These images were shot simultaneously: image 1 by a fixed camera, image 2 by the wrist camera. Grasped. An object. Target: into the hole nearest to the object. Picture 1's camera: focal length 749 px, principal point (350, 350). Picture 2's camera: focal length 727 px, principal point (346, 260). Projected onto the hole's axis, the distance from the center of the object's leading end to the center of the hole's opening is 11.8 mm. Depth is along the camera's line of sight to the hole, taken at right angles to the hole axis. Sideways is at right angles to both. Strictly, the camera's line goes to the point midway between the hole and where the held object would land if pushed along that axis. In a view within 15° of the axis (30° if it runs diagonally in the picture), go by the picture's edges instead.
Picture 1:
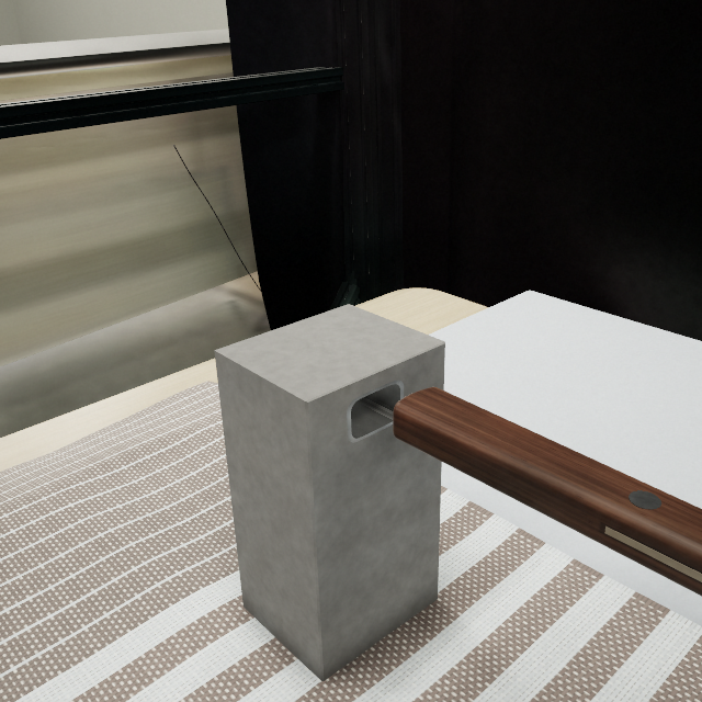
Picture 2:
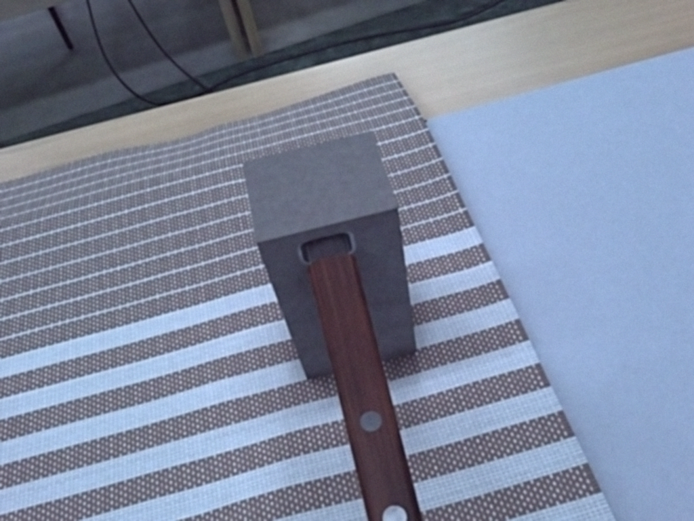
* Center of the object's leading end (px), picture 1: (410, 409)
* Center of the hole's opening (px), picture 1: (376, 410)
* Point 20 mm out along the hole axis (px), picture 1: (433, 440)
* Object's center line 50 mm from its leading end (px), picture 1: (588, 496)
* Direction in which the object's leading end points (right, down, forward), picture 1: [-0.66, -0.30, 0.69]
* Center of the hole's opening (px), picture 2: (326, 247)
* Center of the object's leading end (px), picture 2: (331, 263)
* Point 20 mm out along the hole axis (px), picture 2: (337, 292)
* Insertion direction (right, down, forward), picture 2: [-0.20, -0.74, 0.64]
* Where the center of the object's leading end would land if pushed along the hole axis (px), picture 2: (325, 237)
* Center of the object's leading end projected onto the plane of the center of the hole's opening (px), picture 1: (377, 392)
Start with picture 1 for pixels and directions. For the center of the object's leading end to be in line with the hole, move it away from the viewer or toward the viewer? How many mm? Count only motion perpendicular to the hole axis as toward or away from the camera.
Away, 2.9 mm
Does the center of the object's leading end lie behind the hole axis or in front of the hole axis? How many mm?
In front, 2.9 mm
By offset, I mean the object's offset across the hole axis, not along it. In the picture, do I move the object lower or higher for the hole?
Move it lower in the picture.
